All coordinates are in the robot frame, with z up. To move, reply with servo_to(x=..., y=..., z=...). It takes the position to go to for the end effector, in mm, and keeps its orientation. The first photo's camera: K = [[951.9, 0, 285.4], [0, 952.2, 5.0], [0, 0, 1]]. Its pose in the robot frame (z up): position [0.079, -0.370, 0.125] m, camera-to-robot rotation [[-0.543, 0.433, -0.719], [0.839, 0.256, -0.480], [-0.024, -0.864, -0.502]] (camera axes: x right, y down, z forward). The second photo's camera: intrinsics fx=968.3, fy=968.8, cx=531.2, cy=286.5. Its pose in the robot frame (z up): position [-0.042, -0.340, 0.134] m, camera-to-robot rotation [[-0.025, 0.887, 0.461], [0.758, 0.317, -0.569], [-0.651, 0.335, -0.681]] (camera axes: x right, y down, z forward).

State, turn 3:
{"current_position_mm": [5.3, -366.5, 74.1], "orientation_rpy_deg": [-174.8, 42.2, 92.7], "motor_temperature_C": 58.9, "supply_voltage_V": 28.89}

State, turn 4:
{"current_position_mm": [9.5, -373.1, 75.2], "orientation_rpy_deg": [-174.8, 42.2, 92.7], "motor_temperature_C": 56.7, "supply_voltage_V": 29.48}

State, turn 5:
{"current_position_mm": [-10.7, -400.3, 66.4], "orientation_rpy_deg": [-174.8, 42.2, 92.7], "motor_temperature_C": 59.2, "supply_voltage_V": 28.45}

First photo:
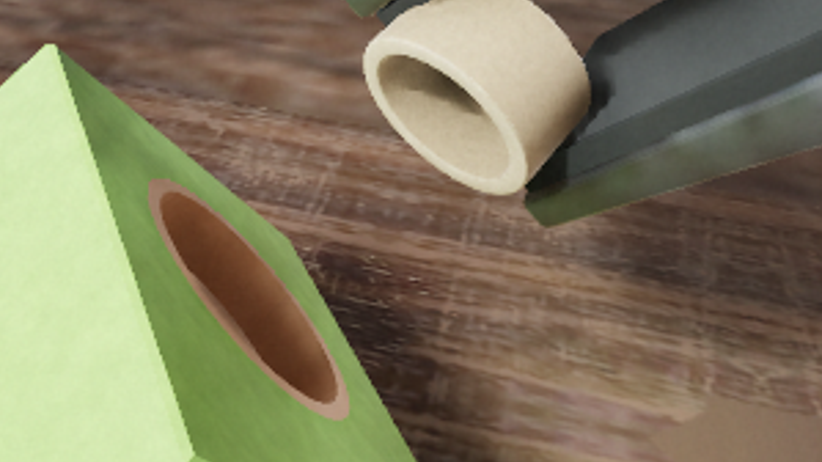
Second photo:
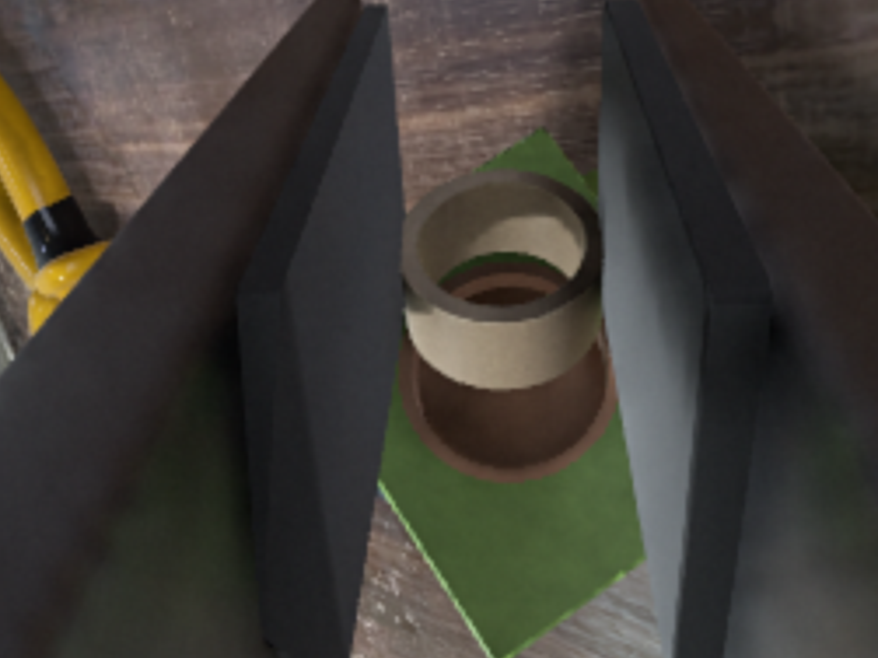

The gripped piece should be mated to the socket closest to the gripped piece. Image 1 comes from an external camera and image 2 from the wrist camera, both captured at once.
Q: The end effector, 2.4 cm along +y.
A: servo_to(x=-10.7, y=-376.3, z=66.4)
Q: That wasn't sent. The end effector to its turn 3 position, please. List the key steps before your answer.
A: Now at [-10.7, -400.3, 66.4]
Move by [16.0, 33.8, 7.7]
x: -10.7 + 16.0 = 5.3
y: -400.3 + 33.8 = -366.5
z: 66.4 + 7.7 = 74.1
Final answer: servo_to(x=5.3, y=-366.5, z=74.1)
